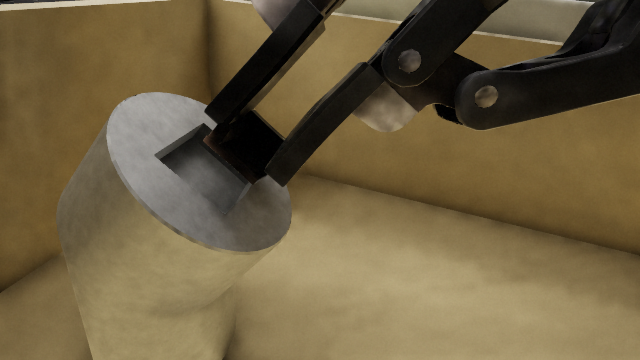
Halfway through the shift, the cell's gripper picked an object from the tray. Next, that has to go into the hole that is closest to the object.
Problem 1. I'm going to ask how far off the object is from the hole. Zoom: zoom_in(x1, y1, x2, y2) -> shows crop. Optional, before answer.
zoom_in(90, 70, 360, 340)
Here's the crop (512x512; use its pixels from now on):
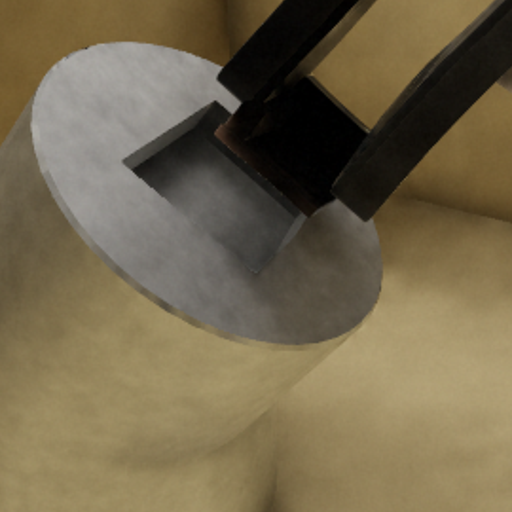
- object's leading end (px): (286, 165)
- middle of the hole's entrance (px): (235, 181)
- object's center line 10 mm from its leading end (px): (329, 115)
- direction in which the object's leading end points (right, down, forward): [-0.67, 0.70, 0.24]
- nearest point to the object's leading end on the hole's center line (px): (253, 161)
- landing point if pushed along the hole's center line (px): (268, 184)

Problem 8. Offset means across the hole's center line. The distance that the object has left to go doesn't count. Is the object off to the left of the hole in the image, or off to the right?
It's off to the right.

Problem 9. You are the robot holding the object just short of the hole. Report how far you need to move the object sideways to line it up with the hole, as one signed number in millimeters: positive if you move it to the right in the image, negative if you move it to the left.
-3.8 mm

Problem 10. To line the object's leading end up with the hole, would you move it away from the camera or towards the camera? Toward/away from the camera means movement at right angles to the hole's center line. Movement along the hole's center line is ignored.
towards

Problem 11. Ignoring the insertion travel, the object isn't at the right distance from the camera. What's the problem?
It's too far from the camera.

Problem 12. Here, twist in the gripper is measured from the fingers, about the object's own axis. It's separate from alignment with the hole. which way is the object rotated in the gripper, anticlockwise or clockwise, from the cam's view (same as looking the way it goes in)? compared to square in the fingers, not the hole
clockwise

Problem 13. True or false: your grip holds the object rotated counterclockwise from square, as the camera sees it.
False

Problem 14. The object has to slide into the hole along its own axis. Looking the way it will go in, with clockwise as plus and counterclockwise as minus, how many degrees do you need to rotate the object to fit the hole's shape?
-5°

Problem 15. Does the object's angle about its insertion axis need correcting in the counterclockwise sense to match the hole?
Yes.

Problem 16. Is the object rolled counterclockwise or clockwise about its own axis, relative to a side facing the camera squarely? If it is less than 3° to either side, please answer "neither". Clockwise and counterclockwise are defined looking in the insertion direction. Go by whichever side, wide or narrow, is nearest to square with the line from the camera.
clockwise

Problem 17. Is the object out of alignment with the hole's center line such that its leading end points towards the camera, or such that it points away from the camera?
towards
